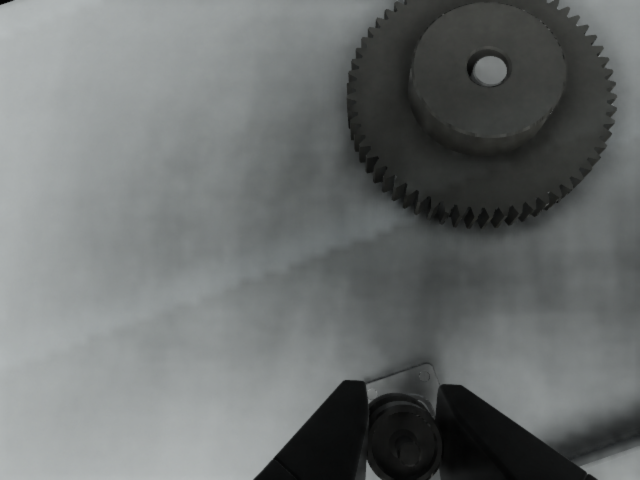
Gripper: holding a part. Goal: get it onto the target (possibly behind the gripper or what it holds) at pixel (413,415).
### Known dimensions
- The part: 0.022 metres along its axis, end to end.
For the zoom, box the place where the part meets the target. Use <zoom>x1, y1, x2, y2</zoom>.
<zoom>330, 350, 460, 480</zoom>
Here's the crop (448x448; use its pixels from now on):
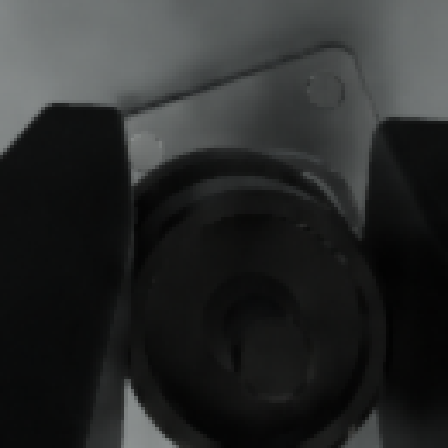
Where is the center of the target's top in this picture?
(288, 225)
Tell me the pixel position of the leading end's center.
(225, 280)
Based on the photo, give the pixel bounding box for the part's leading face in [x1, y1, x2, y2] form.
[95, 146, 357, 417]
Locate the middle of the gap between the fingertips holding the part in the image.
(216, 204)
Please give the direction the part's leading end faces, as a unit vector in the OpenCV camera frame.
[0.03, 0.16, 0.99]
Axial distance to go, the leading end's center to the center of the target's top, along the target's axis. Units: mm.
Hard to tell from nearly end-on: about 0 to 11 mm. A side view would help.
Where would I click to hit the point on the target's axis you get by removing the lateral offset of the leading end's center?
(290, 225)
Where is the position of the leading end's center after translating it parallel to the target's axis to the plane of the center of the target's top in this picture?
(225, 279)
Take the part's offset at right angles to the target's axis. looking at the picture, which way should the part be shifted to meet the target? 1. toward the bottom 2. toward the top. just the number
2
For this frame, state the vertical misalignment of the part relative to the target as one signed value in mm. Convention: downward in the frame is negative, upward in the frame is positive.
-3.0 mm
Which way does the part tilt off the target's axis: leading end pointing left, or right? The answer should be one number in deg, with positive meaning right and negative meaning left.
-2.6
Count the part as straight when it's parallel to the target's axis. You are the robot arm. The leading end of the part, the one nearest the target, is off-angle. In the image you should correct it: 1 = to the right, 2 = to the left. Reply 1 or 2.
1
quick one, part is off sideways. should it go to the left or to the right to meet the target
to the right
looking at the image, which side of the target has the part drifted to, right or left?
left
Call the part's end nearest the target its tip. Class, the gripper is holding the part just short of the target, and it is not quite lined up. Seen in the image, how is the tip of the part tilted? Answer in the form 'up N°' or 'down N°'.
up 5.4°
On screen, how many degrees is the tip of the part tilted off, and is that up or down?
5.4°, up
